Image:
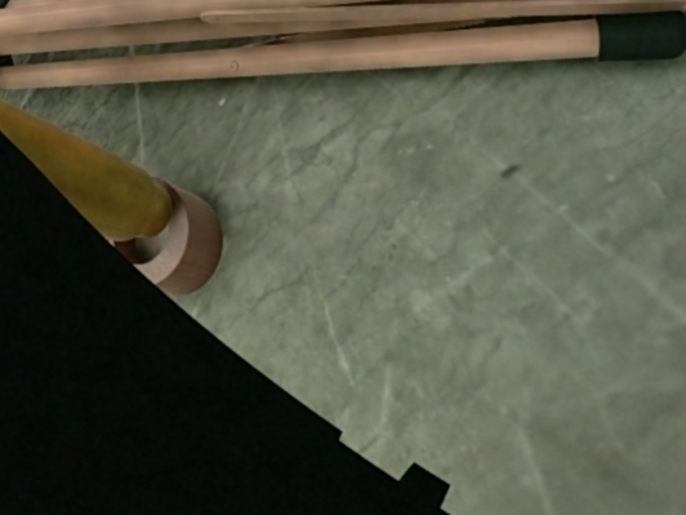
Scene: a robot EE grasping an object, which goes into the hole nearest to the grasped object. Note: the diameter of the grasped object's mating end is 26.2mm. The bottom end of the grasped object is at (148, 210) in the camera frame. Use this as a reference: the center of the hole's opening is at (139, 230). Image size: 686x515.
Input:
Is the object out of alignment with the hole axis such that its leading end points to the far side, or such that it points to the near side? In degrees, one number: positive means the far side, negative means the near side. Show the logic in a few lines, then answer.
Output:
If it were straight, the object would be seen about 33° from end-on
It's seen about 31° from end-on
Its back end leans 33 - 31 = 2° to the near side, so its leading end points to the far side
Answer: +2
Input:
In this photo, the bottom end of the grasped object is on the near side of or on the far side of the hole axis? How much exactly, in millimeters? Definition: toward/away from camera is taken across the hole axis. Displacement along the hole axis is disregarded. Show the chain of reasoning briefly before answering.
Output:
Leading end at (148, 210), hole at (139, 230)
Gap along the axis ≈ 2.7 mm
Pushed straight in, it lands at (151, 211)
Its miss has a component of 5.5 px to the near side
Scale that way ≈ 1.94 px/mm
Offset = 5.5 / 1.94 = 2.8 mm
Answer: near side, 2.8 mm
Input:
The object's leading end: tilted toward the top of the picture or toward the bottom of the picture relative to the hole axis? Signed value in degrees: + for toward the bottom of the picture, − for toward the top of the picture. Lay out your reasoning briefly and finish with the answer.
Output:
Leading end at (148, 210)
50 mm back along its center line: (82, 187)
If it were straight, that would be at (78, 183)
The difference has a component of 2.2 px toward the bottom of the picture
At about 2.79 px/mm, that's 2.2 / 2.79 = 0.8 mm
Its back end leans asin(0.8 / 50) = 1° that way, so its leading end points toward the top of the picture
Answer: -1
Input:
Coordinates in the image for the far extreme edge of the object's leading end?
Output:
(126, 203)
